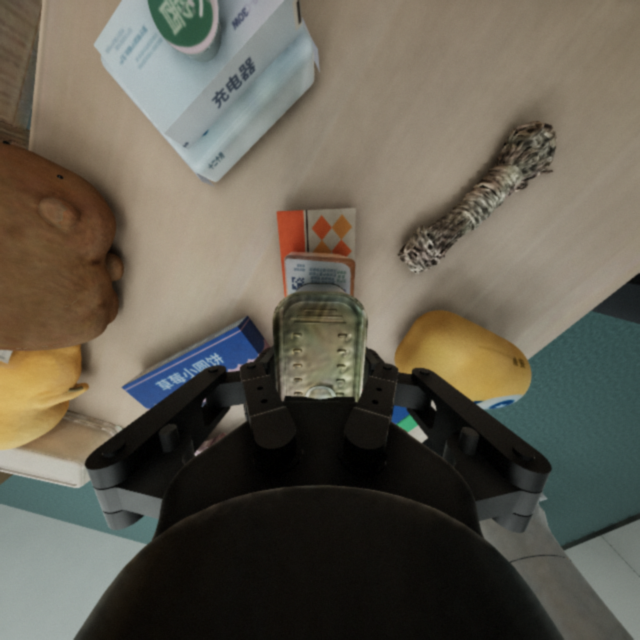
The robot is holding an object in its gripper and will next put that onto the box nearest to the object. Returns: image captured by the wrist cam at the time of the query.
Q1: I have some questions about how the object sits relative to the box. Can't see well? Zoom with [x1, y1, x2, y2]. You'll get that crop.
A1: [140, 120, 460, 440]
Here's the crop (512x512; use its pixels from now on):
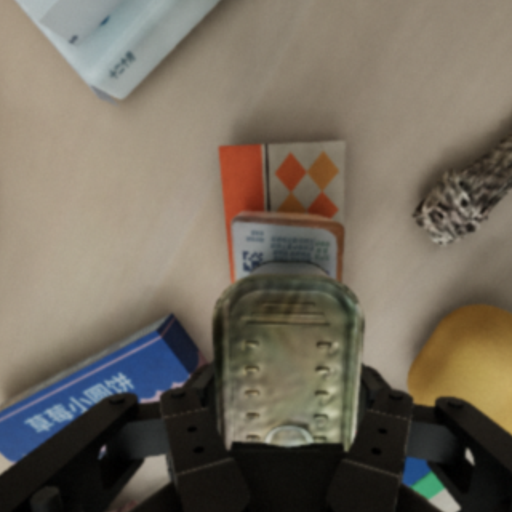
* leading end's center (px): (287,336)
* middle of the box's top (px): (287,304)
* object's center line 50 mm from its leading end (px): (287,369)
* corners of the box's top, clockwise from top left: (214,145), (348,139), (339,418), (244,420)
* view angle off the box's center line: 19.8 deg
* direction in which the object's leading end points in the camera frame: [0.00, -0.27, 0.96]
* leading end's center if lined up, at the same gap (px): (286,337)
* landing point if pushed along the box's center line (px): (288,303)
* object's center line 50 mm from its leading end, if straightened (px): (287,380)
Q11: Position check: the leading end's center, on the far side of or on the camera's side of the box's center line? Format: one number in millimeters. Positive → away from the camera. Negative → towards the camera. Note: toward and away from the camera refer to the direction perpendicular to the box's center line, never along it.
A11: -0.7
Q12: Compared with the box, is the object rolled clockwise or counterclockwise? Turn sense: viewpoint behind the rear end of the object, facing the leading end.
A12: clockwise
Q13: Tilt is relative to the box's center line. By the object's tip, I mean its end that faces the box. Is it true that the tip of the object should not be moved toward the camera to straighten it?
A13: No
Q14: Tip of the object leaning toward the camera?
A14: No
